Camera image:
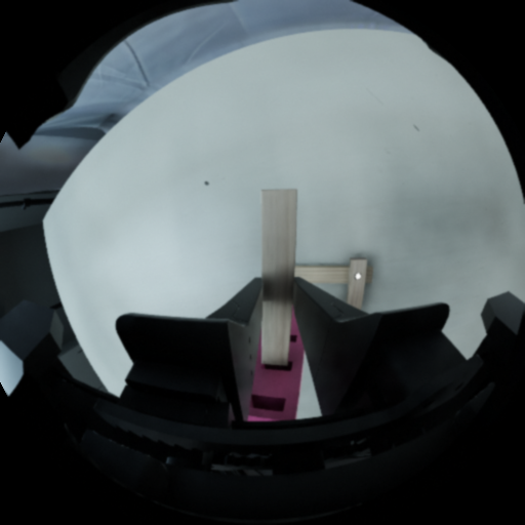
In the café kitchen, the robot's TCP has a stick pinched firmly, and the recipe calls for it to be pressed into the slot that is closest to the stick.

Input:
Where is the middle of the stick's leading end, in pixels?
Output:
(274,362)
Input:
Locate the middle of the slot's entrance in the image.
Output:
(277,365)
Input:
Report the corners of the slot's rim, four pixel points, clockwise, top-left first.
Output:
(264,359), (292,361), (291,371), (260,368)
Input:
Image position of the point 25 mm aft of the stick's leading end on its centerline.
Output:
(276,334)
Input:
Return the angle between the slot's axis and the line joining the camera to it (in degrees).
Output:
47
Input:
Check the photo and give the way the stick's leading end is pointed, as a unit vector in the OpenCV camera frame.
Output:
[0.00, 0.96, 0.29]
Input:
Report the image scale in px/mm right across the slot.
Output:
1.5
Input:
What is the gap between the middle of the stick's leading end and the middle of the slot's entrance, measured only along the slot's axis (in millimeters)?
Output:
1.1
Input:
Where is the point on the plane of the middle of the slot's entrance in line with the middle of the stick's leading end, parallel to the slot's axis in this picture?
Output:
(275,363)
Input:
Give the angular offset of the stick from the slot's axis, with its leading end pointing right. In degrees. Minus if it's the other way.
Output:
-4
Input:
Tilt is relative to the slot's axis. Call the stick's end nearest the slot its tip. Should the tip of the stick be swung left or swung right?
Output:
It should be swung right.
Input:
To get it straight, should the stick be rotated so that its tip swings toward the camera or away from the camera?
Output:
Toward the camera
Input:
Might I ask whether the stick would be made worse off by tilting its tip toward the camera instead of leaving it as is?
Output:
No
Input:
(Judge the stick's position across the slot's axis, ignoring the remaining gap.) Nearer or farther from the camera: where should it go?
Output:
nearer
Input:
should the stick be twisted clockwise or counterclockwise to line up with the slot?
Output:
clockwise
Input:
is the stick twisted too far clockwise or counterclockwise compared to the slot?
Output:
counterclockwise
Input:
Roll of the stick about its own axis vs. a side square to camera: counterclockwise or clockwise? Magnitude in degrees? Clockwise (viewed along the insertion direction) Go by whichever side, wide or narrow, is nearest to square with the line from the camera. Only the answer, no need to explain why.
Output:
1° clockwise
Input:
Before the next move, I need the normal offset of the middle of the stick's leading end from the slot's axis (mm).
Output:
2.7
